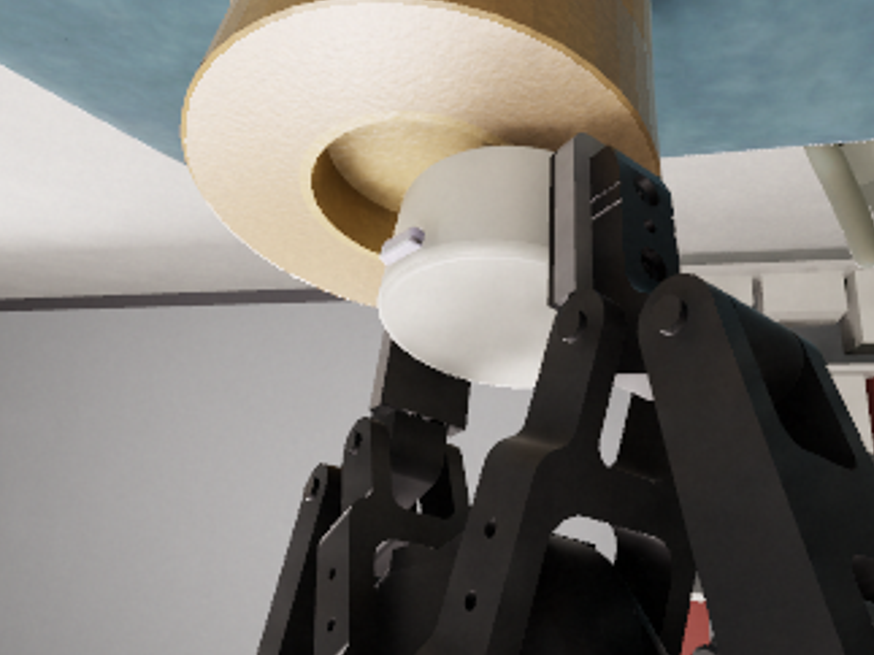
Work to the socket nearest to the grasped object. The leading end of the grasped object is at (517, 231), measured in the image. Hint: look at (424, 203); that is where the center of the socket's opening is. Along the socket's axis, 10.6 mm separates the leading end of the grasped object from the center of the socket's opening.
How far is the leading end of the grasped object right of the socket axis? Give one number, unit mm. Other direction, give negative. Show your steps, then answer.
Leading end at (517, 231), socket at (424, 203)
Gap along the axis ≈ 10.6 mm
Pushed straight in, it lands at (520, 196)
Its miss has a component of 94.2 px right
Scale that way ≈ 4.11 px/mm
Offset = 94.2 / 4.11 = 22.9 mm
=> +22.9
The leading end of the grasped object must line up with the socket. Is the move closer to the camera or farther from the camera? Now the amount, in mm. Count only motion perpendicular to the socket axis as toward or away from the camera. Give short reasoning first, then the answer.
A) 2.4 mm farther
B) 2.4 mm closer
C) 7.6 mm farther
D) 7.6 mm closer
Leading end at (517, 231), socket at (424, 203)
Gap along the axis ≈ 10.6 mm
Pushed straight in, it lands at (520, 196)
Its miss has a component of 19.8 px closer to the camera
Scale that way ≈ 2.61 px/mm
Offset = 19.8 / 2.61 = 7.6 mm
=> C
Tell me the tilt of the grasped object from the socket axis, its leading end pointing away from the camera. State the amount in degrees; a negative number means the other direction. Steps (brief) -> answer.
Leading end at (517, 231)
20 mm back along its center line: (509, 303)
If it were straight, that would be at (512, 305)
The difference has a component of 1.8 px closer to the camera
At about 2.43 px/mm, that's 1.8 / 2.43 = 0.7 mm
Its rear end leans asin(0.7 / 20) = 2° that way, so its leading end points farther from the camera
=> +2
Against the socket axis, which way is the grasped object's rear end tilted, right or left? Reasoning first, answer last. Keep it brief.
Leading end at (517, 231)
20 mm back along its center line: (509, 303)
If it were straight, that would be at (512, 305)
The difference has a component of 3.3 px left
At about 4.66 px/mm, that's 3.3 / 4.66 = 0.7 mm
Its rear end leans asin(0.7 / 20) = 2° that way, so its leading end points right
=> Left
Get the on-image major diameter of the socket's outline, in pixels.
229 px
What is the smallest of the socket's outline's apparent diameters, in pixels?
141 px
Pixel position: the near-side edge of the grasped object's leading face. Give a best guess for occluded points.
(536, 146)
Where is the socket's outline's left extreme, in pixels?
(311, 188)
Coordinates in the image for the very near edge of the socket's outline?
(427, 122)
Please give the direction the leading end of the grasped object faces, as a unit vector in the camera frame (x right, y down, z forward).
[0.10, -0.79, 0.60]
